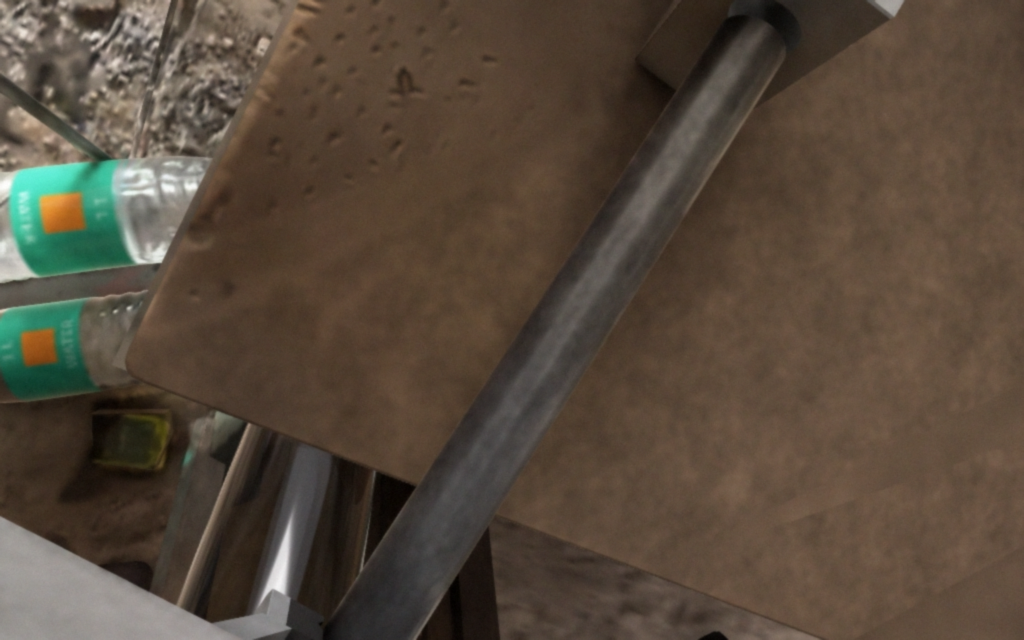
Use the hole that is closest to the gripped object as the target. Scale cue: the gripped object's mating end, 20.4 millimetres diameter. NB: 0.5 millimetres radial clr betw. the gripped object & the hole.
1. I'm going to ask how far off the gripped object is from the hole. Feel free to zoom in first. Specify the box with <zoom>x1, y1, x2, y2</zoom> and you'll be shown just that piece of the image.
<zoom>550, 0, 860, 310</zoom>
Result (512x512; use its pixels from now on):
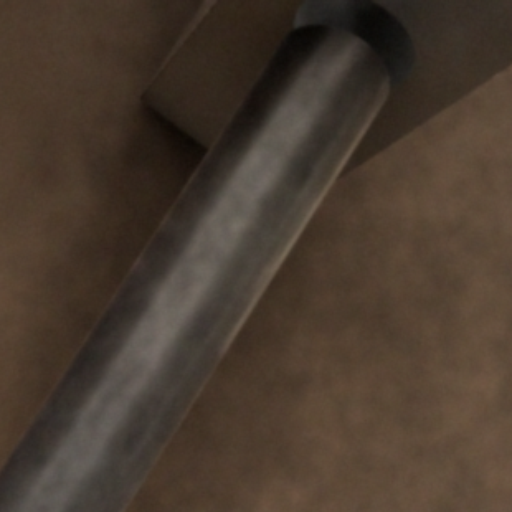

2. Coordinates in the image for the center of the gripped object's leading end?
(334, 68)

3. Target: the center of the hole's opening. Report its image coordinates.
(353, 42)

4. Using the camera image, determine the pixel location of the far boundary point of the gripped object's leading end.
(313, 101)

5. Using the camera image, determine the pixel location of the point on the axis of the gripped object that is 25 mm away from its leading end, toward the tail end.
(258, 185)

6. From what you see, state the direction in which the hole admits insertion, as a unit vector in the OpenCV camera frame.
[0.54, -0.84, 0.10]

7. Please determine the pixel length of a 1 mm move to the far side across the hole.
4.1

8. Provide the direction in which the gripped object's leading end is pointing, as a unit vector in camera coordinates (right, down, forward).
[0.55, -0.83, 0.12]

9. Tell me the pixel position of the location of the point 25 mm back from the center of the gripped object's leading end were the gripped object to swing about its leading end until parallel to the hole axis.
(258, 187)

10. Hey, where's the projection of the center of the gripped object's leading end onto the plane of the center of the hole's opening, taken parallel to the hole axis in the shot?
(343, 54)

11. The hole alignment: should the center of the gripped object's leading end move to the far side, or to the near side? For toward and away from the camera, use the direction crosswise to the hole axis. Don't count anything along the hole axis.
Near side

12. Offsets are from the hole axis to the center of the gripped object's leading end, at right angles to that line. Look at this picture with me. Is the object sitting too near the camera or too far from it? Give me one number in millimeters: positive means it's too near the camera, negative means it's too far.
-3.7 mm

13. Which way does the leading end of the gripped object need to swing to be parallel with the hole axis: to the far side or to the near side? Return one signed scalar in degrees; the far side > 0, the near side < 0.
-1

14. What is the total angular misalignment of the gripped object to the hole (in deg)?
1

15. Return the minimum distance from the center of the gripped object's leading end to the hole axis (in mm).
3.7
